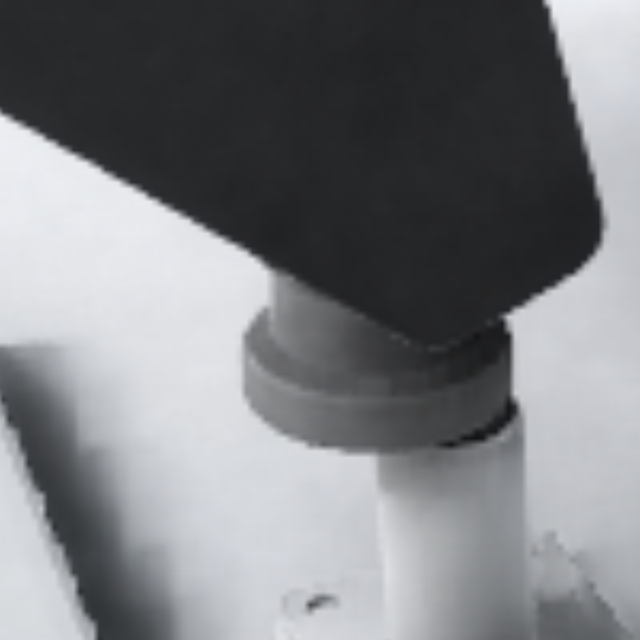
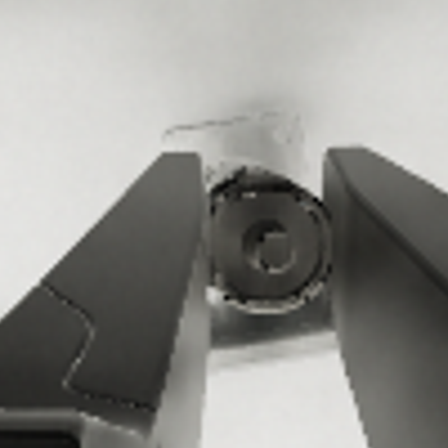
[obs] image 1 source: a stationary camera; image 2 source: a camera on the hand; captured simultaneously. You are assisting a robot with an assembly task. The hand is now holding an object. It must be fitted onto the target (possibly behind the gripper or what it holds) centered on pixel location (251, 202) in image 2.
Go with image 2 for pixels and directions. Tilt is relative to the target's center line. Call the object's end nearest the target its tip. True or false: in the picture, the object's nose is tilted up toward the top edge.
False
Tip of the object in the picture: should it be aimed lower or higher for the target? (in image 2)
higher
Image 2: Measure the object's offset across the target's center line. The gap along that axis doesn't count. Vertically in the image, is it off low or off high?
Low
